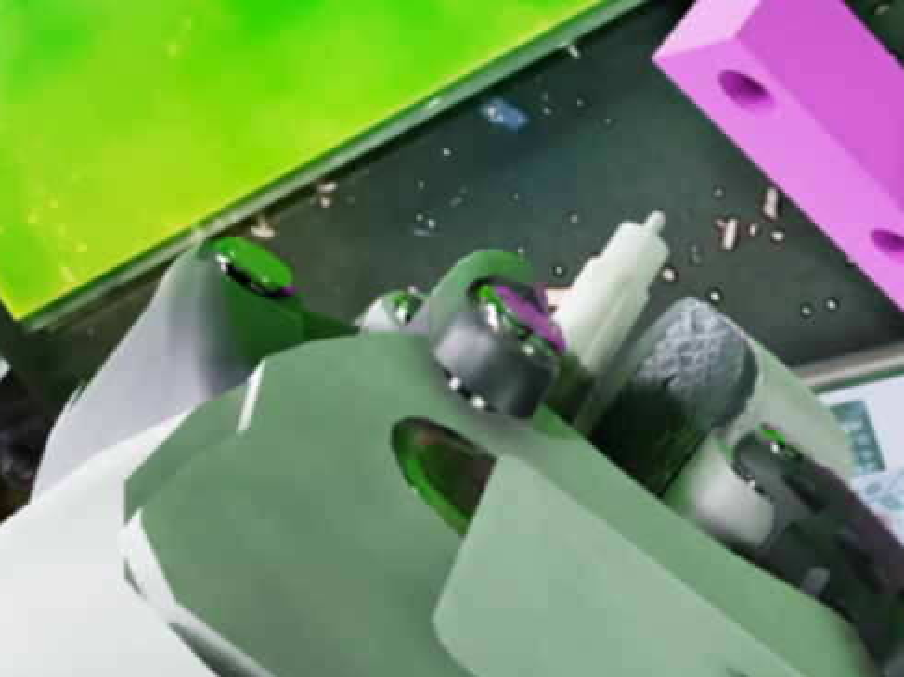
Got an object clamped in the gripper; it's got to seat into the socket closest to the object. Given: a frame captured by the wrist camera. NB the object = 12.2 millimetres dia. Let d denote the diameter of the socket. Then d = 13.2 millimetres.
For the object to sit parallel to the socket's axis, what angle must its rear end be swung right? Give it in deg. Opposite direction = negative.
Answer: -4

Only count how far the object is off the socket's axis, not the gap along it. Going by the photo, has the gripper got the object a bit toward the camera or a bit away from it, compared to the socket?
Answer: A bit away from the camera, 2.2 mm.

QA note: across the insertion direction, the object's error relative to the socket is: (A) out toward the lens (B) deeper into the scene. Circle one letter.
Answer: B

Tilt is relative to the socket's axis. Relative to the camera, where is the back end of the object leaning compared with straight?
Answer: Toward the camera

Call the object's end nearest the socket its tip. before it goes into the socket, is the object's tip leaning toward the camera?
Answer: no

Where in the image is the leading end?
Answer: (661, 213)

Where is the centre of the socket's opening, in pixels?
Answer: (748, 94)

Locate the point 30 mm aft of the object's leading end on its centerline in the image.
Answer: (572, 351)

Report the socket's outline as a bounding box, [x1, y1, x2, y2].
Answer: [718, 70, 778, 118]

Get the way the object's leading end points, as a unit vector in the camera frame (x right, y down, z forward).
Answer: [0.53, -0.74, 0.41]

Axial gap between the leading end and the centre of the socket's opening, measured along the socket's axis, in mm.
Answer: 27.9 mm

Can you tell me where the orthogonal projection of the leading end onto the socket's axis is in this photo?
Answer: (662, 209)

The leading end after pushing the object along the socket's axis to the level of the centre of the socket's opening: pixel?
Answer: (746, 99)
